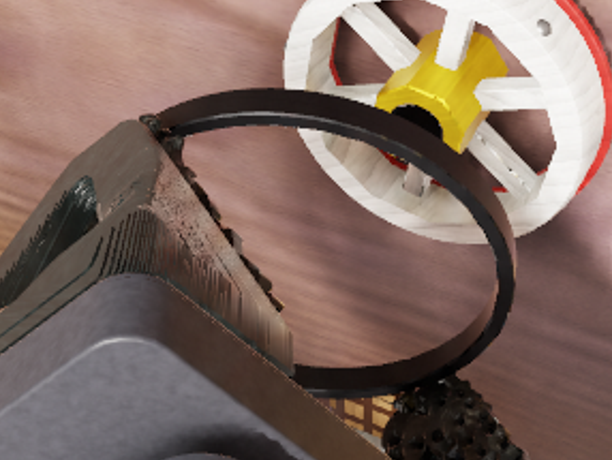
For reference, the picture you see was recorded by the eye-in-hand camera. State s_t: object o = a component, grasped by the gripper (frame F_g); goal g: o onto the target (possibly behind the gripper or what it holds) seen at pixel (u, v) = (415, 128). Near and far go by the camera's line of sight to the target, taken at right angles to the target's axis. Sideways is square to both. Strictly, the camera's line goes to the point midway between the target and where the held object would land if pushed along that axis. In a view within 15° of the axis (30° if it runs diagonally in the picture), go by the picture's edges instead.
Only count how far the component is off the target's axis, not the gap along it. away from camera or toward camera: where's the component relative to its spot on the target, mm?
toward camera, 4.4 mm
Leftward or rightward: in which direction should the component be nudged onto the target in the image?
Rightward
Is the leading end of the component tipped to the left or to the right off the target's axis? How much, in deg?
left, 19°
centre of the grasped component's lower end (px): (301, 248)
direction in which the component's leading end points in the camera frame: [0.17, -0.73, 0.66]
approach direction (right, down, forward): [0.48, -0.61, 0.62]
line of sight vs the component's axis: 49°
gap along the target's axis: 44.8 mm
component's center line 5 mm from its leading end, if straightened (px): (287, 267)
